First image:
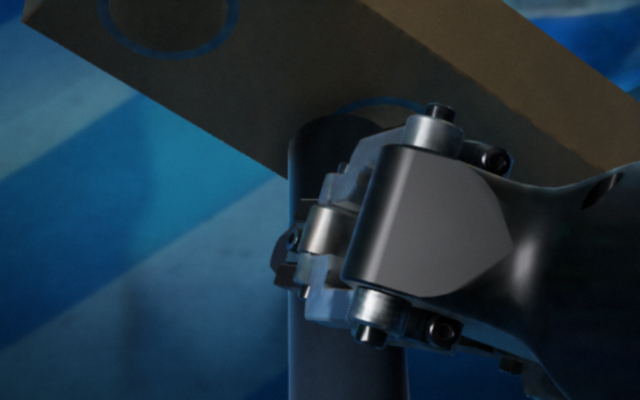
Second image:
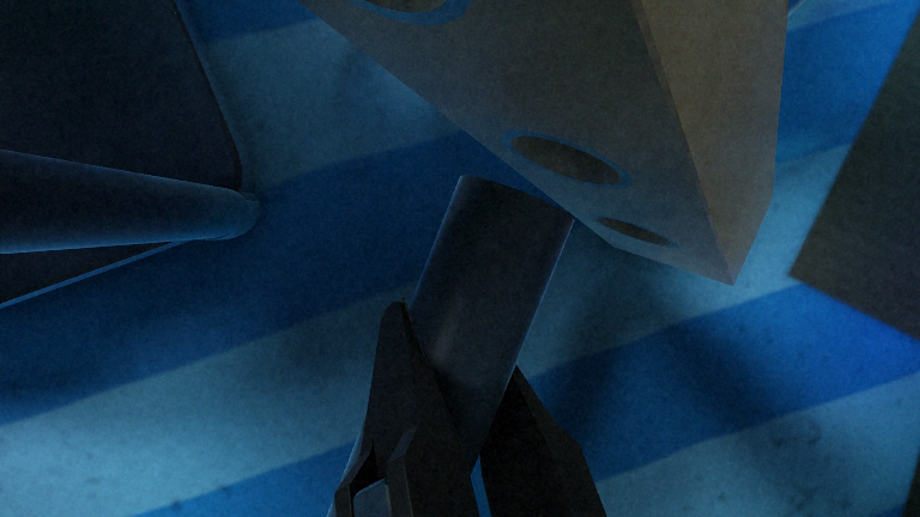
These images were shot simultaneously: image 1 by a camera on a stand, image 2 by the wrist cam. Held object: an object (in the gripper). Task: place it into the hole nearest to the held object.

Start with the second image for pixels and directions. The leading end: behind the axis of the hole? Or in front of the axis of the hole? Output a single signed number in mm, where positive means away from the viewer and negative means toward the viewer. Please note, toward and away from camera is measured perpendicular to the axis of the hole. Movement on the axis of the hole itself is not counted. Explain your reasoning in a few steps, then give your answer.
The second image: leading end at (516, 199), hole at (564, 162)
The first image: leading end at (340, 151), hole at (381, 143)
Let g be the gap along the axis, d the offset away from the second image's camera, and s the offset to the right in the second image
s ≈ -7.1 mm
In the second image it looks 11.0 mm out along the axis: 0.97 g + 0.25 d + 0.01 s = 11.0
In the first image it looks 1.6 mm out along the axis: 0.72 g + 0.68 d - 0.17 s = 1.6
Solving: g = 15.5 mm, d = -15.8 mm
Answer: -15.8

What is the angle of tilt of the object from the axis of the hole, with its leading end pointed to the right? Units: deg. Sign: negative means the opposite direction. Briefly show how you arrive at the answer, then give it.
Leading end at (516, 199)
30 mm back along its center line: (466, 323)
If it were straight, that would be at (464, 322)
The difference has a component of 1.7 px to the right
At about 4.44 px/mm, that's 1.7 / 4.44 = 0.4 mm
Its rear end leans asin(0.4 / 30) = 1° that way, so its leading end points to the left
Answer: -1

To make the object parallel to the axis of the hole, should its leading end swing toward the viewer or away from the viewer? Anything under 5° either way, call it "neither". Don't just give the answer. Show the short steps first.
If it were straight, the object would be seen about 82° from end-on
It's seen about 82° from end-on
Its rear end leans 82 - 82 = 0°
Answer: neither

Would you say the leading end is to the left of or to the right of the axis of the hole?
left
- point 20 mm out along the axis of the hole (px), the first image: (383, 197)
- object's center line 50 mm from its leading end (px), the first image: (345, 303)
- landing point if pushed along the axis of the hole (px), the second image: (543, 134)
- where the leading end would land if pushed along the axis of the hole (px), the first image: (339, 109)
